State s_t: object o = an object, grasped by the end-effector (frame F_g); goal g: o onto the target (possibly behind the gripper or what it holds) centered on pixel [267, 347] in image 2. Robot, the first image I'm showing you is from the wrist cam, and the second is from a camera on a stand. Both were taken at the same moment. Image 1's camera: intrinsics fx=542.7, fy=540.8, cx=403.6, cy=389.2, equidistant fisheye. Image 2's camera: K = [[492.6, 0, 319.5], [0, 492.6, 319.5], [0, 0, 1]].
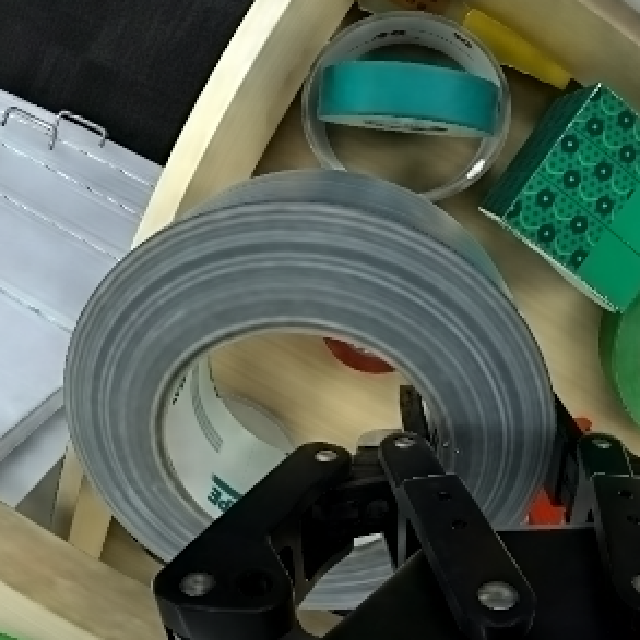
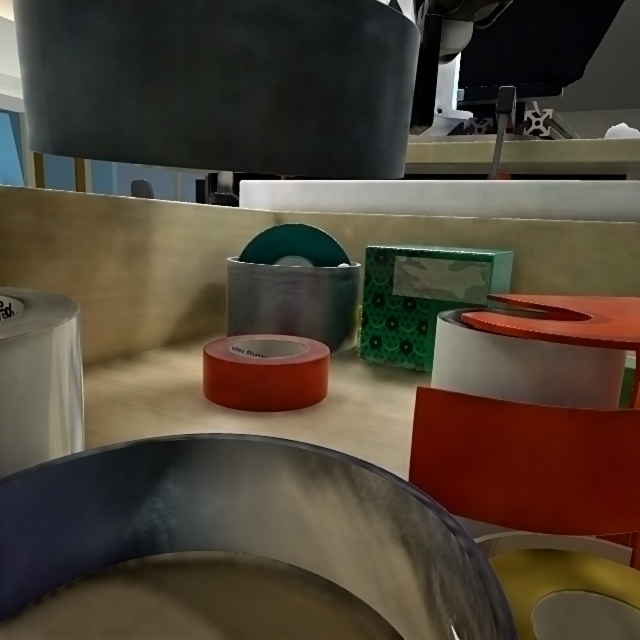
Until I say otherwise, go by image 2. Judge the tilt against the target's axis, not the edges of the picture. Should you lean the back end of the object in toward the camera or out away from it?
away
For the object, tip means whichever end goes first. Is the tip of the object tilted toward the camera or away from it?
away
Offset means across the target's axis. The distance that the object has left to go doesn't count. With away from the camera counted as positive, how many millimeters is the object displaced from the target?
6 mm
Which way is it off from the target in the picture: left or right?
Left
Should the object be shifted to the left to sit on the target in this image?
No
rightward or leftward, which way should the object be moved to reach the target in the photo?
rightward
